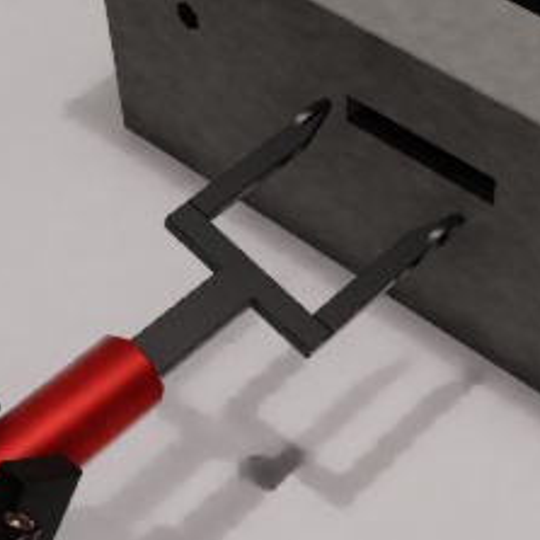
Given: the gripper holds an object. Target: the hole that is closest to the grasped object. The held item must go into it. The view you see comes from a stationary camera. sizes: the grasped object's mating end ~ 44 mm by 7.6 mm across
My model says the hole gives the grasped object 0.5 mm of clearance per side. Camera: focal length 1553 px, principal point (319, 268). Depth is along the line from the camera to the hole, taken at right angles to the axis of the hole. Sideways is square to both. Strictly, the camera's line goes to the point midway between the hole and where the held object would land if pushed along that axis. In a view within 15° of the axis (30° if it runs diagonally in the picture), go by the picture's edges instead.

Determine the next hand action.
Roll the object 16° counterclockwise, as seen from its rear end. Move the object 2 mm toward the bottom of the picture and 1 mm to the near side. Then slide it straight in.
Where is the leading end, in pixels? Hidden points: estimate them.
(394, 159)
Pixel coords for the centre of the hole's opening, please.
(418, 149)
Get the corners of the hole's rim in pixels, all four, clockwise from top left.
(345, 93), (495, 179), (493, 206), (346, 120)
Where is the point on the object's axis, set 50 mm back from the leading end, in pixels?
(244, 280)
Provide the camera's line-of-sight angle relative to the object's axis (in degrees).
55°
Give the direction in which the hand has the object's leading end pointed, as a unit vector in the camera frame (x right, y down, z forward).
[0.67, -0.55, 0.50]
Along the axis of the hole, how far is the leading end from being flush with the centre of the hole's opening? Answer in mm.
7 mm
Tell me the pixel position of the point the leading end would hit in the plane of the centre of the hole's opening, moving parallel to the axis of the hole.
(412, 145)
